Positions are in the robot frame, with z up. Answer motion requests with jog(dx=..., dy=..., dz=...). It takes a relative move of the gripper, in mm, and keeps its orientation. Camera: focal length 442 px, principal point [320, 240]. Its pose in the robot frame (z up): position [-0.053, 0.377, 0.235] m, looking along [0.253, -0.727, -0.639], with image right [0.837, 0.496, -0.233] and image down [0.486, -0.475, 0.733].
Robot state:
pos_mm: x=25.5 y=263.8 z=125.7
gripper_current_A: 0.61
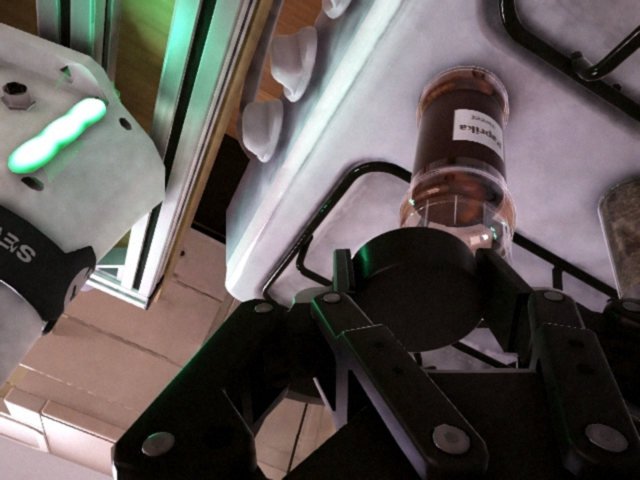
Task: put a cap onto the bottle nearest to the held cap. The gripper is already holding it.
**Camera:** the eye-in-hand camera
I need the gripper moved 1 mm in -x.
jog(dx=-1.0, dy=0.0, dz=0.0)

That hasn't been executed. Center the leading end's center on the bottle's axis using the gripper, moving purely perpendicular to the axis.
jog(dx=12.9, dy=8.9, dz=0.0)

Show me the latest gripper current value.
0.61 A
